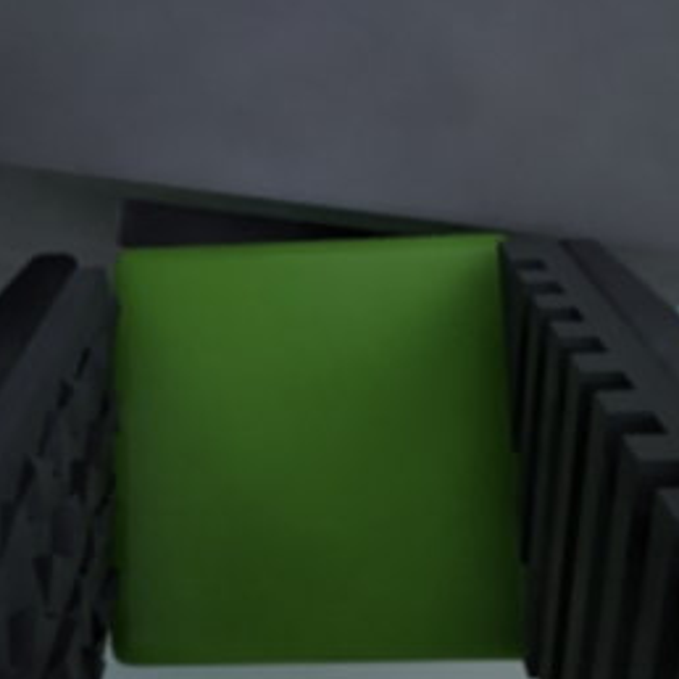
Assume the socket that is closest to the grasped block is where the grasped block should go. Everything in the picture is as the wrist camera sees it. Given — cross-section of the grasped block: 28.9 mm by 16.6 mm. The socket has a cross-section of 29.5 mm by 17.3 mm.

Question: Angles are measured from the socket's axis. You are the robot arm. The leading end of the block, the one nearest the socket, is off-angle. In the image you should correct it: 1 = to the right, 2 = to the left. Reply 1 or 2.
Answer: 1

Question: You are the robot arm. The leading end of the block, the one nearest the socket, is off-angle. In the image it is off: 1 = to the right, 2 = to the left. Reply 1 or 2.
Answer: 2

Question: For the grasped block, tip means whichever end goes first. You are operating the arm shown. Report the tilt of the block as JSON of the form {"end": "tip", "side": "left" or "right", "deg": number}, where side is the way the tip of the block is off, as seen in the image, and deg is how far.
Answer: {"end": "tip", "side": "left", "deg": 6.5}

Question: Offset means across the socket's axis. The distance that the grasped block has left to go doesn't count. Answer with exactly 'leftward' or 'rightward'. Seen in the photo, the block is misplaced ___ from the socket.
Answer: rightward

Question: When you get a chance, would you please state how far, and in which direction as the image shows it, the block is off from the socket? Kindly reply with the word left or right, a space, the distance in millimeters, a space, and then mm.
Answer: right 2.1 mm

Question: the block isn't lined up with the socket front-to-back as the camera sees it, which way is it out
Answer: forward, toward the camera
